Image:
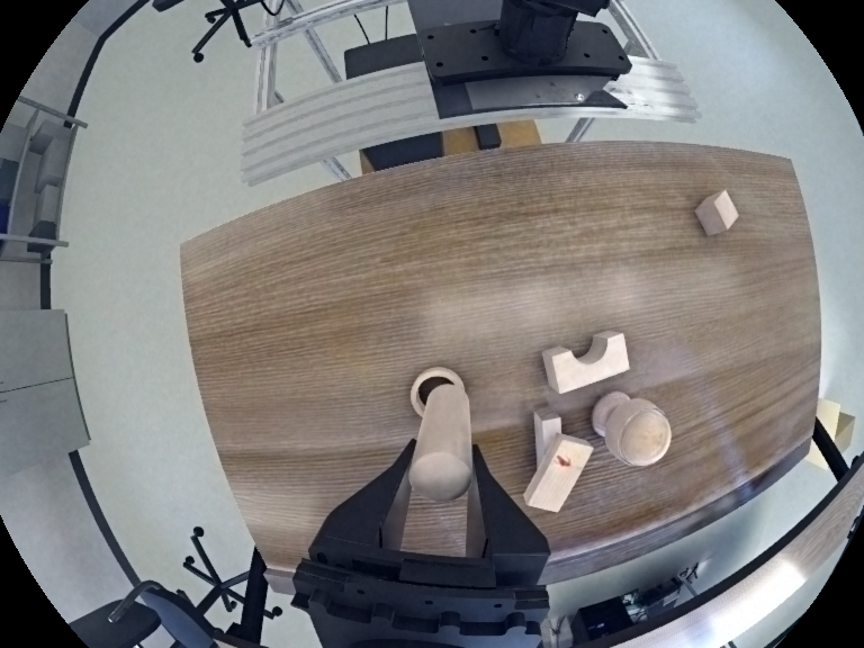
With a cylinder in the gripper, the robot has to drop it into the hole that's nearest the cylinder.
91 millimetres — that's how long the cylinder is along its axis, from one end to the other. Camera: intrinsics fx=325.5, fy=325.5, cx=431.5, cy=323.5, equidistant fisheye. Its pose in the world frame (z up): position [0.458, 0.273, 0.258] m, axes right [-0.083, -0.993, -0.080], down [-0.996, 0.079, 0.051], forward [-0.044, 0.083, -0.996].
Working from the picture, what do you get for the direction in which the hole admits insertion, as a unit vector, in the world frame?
[0.00, 0.00, -1.00]
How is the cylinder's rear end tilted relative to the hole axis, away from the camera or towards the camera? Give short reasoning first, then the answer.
Leading end at (448, 403)
50 mm back along its center line: (445, 437)
If it were straight, that would be at (445, 428)
The difference has a component of 8.8 px away from the camera
At about 1.58 px/mm, that's 8.8 / 1.58 = 5.6 mm
Its rear end leans asin(5.6 / 50) = 6° that way, so its leading end points towards the camera
Answer: Away
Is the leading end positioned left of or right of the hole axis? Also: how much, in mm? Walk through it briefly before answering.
Leading end at (448, 403), hole at (437, 396)
Gap along the axis ≈ 15.4 mm
Pushed straight in, it lands at (448, 397)
Its miss has a component of 11.2 px right
Scale that way ≈ 1.3 px/mm
Offset = 11.2 / 1.3 = 8.6 mm
Answer: Right, 8.6 mm
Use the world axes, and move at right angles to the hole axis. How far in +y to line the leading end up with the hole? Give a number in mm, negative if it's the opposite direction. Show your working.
Move right ≈ -8.6 mm, along [-0.24, -0.97, 0.00]
Move away from the camera ≈ 0.6 mm, along [-0.97, 0.24, 0.00]
y: -8.6 × -0.97 + 0.6 × 0.24 = 8.5 mm
Answer: 8.5
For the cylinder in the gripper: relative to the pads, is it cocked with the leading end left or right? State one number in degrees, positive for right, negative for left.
0
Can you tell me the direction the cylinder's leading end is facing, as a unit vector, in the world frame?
[0.11, -0.01, -0.99]
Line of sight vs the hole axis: 16°
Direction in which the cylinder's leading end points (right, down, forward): [0.08, -0.16, 0.98]
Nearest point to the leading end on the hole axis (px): (436, 402)
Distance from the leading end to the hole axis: 8.6 mm
